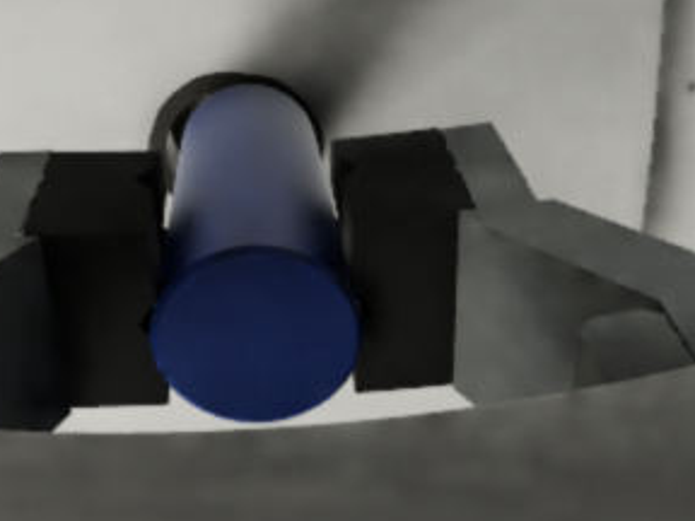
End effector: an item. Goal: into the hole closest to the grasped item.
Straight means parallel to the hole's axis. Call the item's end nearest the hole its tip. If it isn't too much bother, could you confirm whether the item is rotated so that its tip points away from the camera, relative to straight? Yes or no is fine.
Yes
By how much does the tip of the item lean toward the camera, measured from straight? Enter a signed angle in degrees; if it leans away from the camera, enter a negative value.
-11°
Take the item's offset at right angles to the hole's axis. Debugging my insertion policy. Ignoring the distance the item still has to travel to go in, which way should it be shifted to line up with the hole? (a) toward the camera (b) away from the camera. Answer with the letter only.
b
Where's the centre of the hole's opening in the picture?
[236, 150]
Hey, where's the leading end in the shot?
[248, 146]
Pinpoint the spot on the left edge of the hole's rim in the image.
[165, 151]
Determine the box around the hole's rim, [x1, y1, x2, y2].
[166, 88, 307, 208]
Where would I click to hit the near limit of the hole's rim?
[235, 87]
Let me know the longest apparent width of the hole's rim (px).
141 px
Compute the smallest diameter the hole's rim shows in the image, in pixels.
120 px
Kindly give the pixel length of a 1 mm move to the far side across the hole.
6.8
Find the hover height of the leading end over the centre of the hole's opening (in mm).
3.0 mm
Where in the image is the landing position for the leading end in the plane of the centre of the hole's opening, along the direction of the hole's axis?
[248, 134]
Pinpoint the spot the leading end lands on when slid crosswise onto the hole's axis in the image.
[237, 162]
